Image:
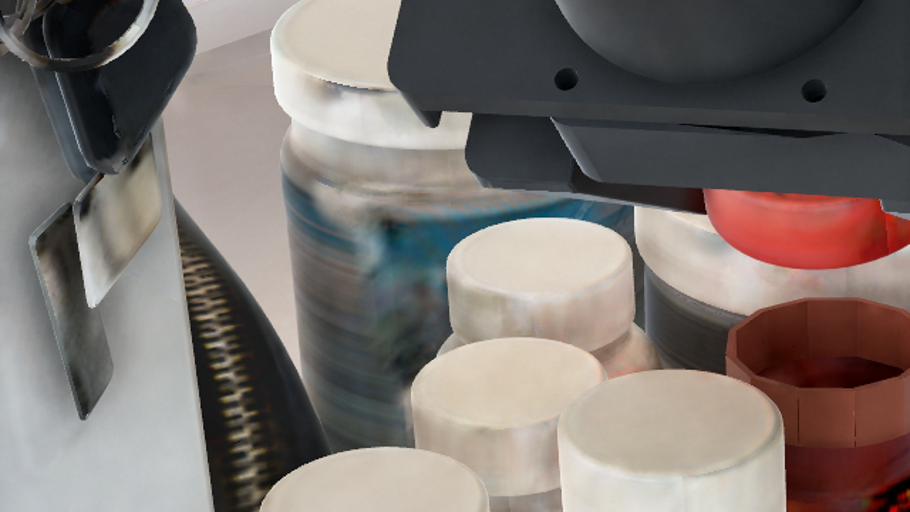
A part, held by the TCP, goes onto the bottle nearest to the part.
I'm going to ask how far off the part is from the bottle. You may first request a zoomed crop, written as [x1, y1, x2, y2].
[470, 0, 910, 440]
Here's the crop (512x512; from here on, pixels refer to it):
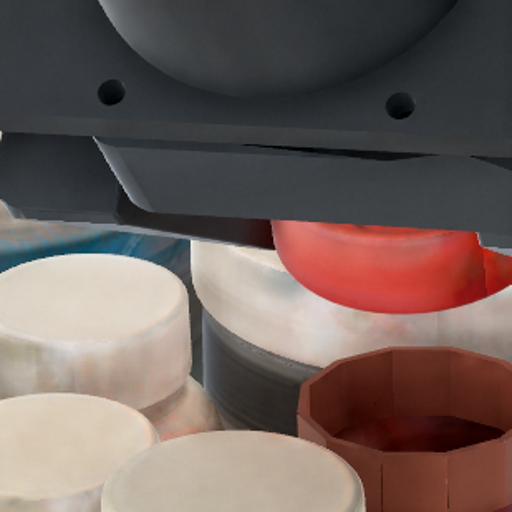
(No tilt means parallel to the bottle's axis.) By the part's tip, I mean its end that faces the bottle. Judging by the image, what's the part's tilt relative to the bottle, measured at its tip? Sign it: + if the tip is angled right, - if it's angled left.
4°
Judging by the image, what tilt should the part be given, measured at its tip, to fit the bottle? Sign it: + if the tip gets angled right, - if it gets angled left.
-4°
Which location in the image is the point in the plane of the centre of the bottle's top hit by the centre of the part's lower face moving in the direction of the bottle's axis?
[419, 400]
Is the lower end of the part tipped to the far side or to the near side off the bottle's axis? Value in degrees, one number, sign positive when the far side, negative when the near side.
14
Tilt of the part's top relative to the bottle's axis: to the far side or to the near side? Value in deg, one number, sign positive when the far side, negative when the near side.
-14
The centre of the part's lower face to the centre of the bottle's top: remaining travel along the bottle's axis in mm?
32.2 mm
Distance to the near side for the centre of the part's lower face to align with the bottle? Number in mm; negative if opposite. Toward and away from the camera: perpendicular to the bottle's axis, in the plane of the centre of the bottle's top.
-0.6
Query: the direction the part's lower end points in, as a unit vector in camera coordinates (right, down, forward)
[0.17, 0.77, 0.61]
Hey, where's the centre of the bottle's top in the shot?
[418, 399]
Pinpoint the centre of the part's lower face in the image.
[416, 226]
